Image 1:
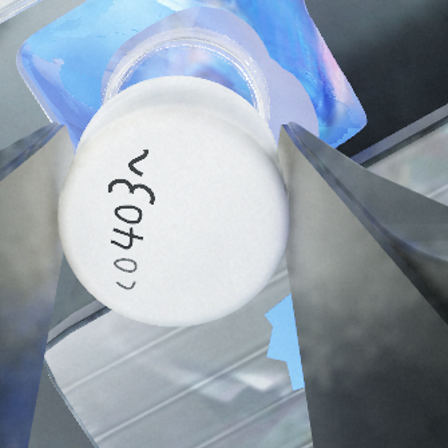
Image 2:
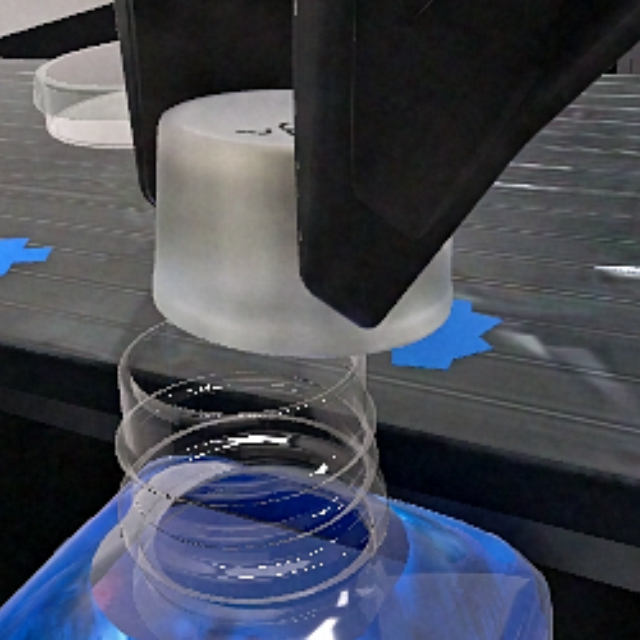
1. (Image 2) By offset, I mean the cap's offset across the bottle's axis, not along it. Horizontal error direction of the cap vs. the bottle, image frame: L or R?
R

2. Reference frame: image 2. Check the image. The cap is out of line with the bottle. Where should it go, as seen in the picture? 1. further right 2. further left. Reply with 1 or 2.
2

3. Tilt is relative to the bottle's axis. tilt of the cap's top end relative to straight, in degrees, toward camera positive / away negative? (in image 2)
-3°

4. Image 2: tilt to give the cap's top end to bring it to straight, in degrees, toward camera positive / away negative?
+3°

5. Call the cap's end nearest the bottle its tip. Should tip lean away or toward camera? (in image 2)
away

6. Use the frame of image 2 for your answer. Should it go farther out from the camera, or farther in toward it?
Farther in toward the camera, 4 mm.

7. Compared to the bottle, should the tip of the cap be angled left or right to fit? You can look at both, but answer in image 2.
Right.
